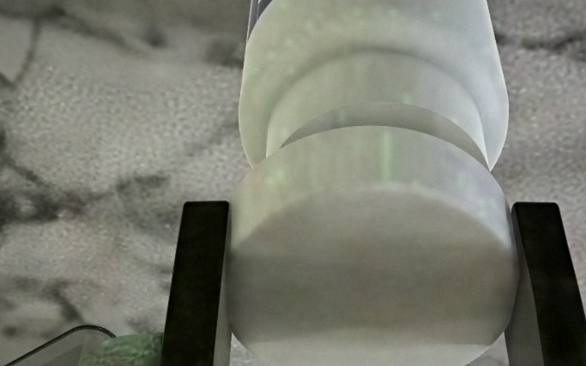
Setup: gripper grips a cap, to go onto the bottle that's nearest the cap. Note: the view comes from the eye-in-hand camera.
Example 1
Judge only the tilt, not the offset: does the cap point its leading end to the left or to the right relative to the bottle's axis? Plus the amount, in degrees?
0 deg

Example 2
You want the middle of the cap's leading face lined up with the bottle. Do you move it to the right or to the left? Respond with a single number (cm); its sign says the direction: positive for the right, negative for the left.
0.2

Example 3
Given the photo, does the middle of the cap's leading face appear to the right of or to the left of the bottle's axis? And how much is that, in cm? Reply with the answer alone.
Left, 0.2 cm

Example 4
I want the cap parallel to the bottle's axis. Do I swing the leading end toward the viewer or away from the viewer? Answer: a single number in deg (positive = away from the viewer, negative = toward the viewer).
4

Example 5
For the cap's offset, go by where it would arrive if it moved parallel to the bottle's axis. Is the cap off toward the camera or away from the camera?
toward the camera

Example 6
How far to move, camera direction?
6 mm away from the camera.

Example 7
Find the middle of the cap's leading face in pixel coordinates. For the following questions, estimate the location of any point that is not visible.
(366, 238)

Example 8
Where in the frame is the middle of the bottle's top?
(377, 198)

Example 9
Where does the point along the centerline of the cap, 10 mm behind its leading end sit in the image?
(368, 282)

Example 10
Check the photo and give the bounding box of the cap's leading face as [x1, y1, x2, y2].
[222, 124, 511, 335]

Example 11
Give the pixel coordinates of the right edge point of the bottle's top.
(492, 192)

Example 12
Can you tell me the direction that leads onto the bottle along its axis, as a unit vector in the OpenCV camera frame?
[0.00, -0.63, 0.77]

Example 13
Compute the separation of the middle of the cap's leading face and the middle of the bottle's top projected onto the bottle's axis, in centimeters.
1.8 cm

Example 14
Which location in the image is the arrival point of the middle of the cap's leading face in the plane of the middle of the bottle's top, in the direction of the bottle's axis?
(364, 172)

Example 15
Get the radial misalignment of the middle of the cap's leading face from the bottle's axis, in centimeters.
0.6 cm
